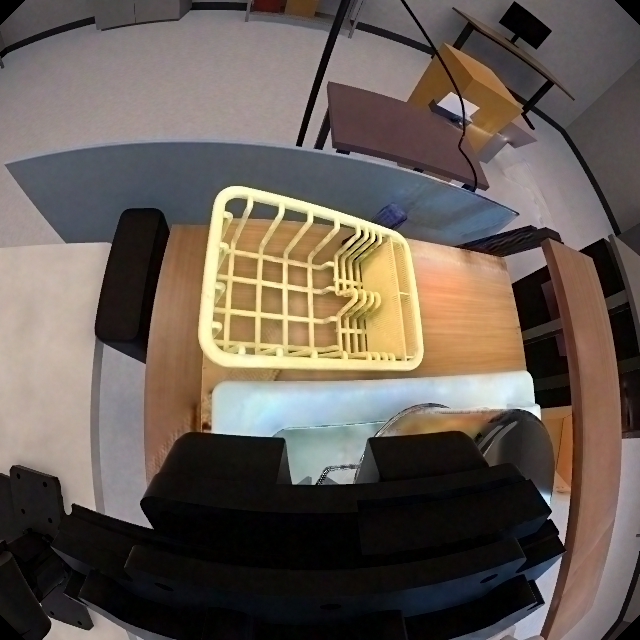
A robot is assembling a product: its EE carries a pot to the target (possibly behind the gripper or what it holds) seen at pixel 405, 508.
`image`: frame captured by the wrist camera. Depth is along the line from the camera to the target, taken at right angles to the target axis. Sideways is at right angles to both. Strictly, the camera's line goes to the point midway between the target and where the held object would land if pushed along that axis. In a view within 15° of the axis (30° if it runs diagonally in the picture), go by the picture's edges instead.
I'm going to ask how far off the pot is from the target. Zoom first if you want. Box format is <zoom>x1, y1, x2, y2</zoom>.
<zoom>180, 250, 570, 640</zoom>
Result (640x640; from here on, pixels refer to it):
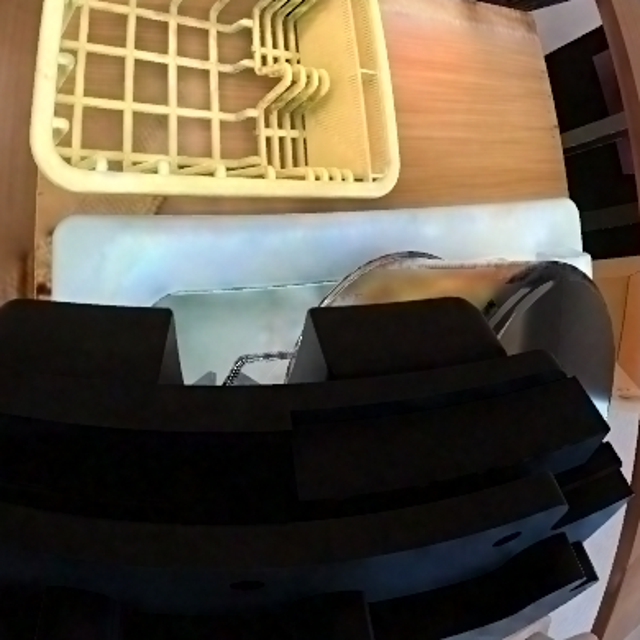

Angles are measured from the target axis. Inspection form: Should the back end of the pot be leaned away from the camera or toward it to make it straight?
The back end should be leaned 7° toward the camera.

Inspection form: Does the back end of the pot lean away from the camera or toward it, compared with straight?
The back end leans 7° away from the camera.

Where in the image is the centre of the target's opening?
[369, 423]

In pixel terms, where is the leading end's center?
[398, 378]

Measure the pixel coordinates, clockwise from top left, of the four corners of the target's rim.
[137, 288], [518, 253], [514, 485], [156, 586]

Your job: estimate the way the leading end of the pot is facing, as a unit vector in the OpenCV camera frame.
[-0.35, 0.21, 0.91]

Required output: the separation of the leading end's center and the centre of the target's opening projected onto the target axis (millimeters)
17.0 mm

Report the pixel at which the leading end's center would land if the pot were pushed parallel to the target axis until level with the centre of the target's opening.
[374, 370]
